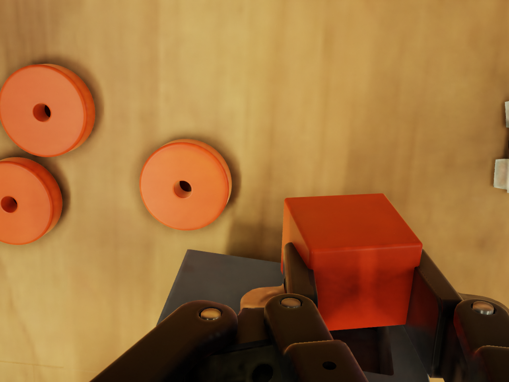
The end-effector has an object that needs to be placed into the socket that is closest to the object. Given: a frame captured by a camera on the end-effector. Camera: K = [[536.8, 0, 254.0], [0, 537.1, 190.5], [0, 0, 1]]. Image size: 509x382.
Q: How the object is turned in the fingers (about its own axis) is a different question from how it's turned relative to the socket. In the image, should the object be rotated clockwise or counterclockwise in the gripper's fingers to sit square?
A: clockwise

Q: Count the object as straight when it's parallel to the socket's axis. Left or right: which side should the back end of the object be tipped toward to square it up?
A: Right

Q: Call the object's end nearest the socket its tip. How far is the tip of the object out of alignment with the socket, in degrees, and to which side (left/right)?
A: 5 degrees, right

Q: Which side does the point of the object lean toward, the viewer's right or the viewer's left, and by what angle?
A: The viewer's right, 5°

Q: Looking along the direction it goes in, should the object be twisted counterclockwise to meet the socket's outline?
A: No.

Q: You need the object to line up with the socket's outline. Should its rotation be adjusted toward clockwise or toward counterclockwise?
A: It should be adjusted toward clockwise.

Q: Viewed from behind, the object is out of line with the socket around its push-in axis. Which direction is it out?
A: Counterclockwise

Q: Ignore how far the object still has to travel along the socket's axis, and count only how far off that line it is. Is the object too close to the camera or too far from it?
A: Too far

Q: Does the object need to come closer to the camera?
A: Yes.

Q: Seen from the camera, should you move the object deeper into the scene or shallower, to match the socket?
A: Shallower
